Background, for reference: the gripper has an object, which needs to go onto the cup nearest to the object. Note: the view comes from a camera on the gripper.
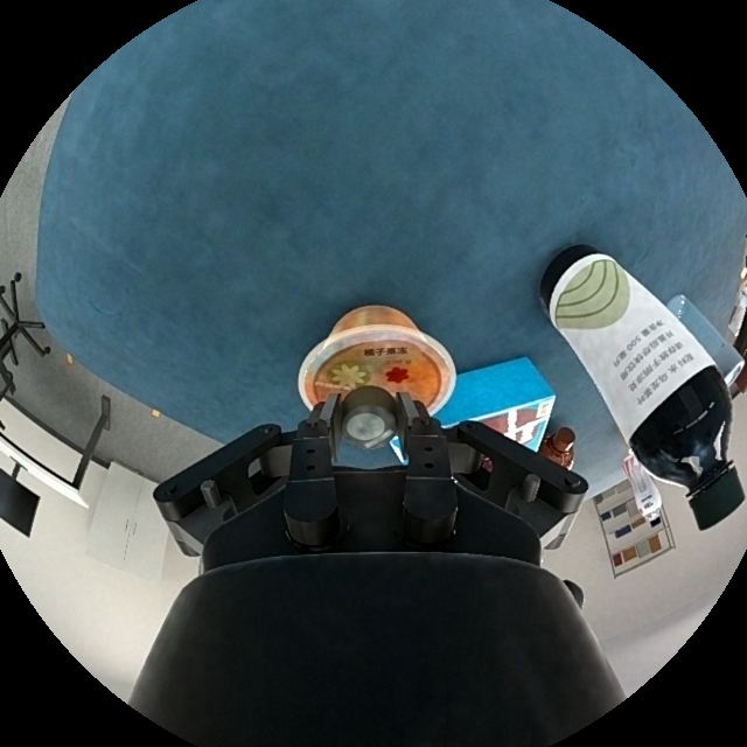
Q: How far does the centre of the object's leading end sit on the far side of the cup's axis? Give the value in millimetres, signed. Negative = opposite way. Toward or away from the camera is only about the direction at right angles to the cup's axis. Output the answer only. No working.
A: -0.4
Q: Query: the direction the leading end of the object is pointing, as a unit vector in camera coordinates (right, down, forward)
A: [-0.03, -0.48, 0.88]
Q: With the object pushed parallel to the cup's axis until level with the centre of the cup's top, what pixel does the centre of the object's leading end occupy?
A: (368, 392)
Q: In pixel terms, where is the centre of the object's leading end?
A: (369, 408)
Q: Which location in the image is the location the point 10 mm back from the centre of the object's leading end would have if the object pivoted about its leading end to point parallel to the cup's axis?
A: (369, 423)
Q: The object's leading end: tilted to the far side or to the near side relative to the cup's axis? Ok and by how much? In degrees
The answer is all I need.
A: 18° to the far side
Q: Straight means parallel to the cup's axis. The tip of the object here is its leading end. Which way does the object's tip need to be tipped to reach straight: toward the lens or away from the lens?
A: Toward the lens, by 18°.
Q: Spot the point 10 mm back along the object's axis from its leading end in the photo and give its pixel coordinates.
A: (369, 419)
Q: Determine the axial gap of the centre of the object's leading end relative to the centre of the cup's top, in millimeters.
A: 11.6
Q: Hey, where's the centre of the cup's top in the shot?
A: (376, 392)
